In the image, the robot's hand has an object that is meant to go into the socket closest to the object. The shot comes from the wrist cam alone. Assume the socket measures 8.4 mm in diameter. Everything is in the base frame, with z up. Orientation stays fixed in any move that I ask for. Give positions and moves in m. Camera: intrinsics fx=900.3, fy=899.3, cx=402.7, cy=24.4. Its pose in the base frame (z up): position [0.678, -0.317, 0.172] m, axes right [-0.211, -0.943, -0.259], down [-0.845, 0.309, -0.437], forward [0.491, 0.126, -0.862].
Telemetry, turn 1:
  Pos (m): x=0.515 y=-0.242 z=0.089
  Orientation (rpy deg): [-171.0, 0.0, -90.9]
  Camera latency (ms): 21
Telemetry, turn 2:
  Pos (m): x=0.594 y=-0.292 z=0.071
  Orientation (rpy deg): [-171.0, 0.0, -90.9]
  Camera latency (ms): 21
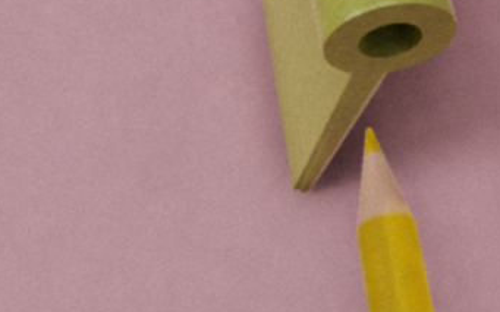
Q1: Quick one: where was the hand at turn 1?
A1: x=0.515 y=-0.242 z=0.089
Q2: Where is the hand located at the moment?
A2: x=0.594 y=-0.292 z=0.071
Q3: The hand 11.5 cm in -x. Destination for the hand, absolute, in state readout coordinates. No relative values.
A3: x=0.479 y=-0.292 z=0.071
